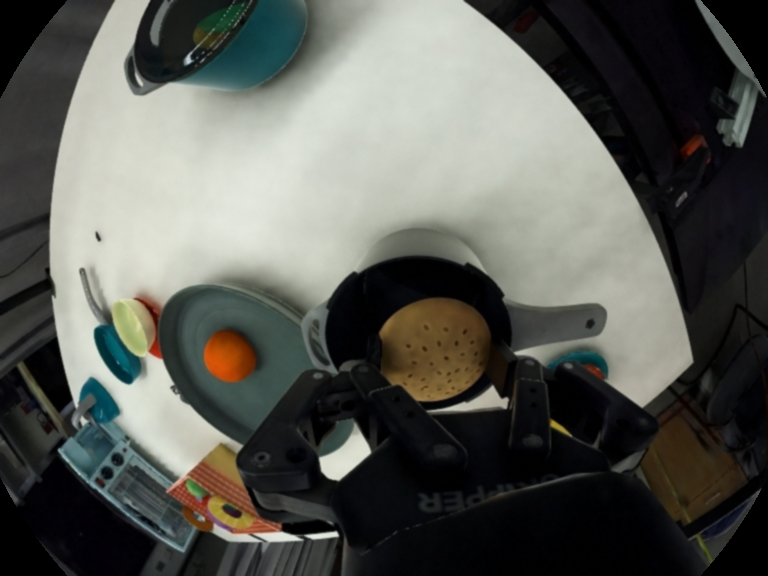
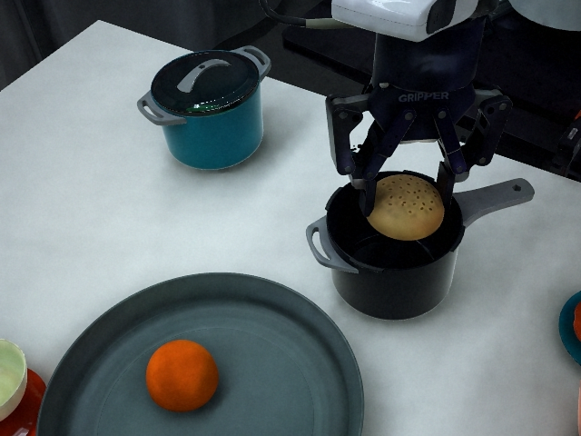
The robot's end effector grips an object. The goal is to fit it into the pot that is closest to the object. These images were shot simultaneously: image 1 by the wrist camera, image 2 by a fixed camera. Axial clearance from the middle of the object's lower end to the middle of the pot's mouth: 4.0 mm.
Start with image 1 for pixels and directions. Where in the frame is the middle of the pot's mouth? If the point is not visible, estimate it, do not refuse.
(417, 347)
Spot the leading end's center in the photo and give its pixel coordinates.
(433, 348)
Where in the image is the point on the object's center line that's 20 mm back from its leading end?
(437, 371)
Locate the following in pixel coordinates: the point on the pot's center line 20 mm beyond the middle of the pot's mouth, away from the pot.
(416, 368)
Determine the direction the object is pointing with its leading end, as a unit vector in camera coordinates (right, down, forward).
[0.03, -0.42, 0.91]
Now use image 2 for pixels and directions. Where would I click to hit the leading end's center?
(403, 211)
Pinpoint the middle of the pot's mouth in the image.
(393, 218)
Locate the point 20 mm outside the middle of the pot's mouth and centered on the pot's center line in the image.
(394, 201)
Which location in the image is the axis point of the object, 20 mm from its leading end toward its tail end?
(407, 194)
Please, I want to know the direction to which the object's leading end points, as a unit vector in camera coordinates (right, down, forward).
[-0.03, 0.68, 0.73]
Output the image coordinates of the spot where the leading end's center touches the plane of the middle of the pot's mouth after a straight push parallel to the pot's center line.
(403, 214)
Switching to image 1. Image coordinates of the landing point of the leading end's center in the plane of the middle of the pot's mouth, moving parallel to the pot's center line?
(432, 344)
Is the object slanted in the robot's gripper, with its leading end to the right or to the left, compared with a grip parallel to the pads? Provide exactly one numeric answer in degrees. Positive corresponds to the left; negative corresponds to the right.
-2
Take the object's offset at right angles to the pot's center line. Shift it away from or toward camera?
Away
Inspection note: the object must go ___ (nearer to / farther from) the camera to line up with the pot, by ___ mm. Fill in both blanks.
Farther from, 1.7 mm
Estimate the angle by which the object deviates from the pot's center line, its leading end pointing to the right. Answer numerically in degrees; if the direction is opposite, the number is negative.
-6
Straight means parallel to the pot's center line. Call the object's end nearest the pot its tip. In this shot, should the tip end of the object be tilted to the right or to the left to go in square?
It should be tilted to the right.
